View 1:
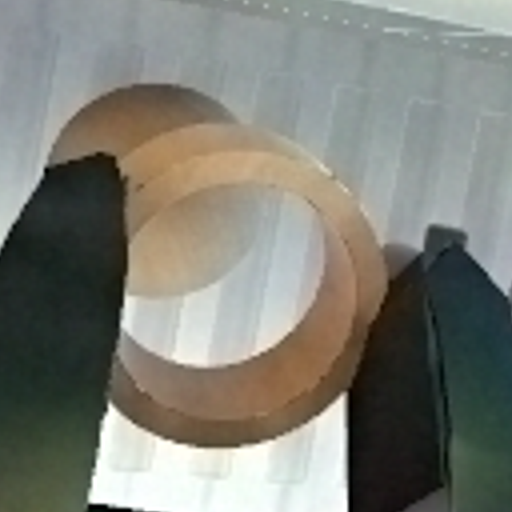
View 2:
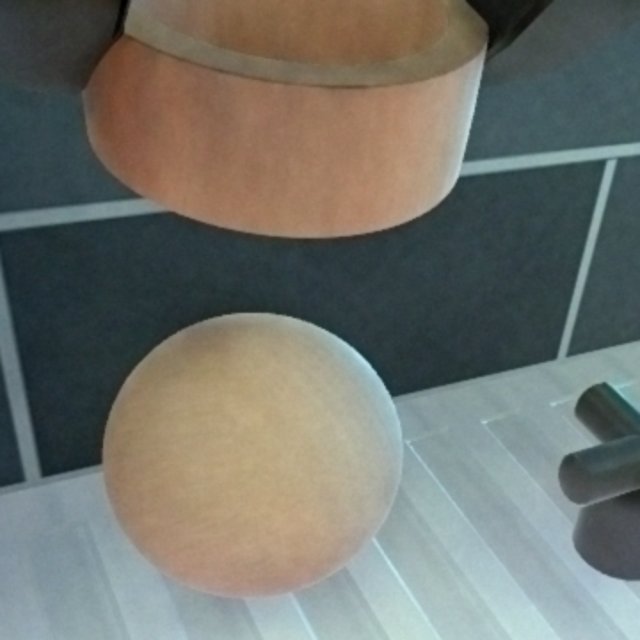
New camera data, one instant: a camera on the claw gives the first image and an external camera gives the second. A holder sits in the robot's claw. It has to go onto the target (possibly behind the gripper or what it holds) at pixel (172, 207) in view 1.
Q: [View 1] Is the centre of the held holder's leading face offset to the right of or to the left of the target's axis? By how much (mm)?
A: 1.8 mm right

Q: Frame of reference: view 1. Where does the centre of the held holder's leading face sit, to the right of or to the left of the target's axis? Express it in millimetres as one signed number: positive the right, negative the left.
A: 1.8

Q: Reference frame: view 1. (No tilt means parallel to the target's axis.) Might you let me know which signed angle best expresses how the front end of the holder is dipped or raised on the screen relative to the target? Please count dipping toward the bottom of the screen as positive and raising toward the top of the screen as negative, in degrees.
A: -7°

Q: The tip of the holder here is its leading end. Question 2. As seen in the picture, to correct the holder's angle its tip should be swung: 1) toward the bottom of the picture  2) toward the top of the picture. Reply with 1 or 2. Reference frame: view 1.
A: 1

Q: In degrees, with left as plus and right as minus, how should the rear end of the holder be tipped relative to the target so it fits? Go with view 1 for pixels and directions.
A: -2°

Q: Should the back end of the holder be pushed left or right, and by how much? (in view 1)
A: Right, 2°

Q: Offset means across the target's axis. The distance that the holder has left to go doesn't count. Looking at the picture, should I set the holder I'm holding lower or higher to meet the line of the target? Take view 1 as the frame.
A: higher

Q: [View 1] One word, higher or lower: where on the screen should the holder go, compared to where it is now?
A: higher
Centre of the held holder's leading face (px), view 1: (216, 261)
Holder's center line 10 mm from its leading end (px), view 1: (228, 288)
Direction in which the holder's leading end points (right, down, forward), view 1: [-0.20, -0.19, 0.96]
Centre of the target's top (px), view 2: (254, 336)
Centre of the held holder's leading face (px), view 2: (281, 132)
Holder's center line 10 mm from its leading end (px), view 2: (286, 44)
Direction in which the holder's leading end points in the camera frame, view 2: [-0.17, 0.70, 0.70]
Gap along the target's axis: 28.1 mm
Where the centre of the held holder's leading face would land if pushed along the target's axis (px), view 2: (276, 342)
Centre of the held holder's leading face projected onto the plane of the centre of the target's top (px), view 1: (182, 221)
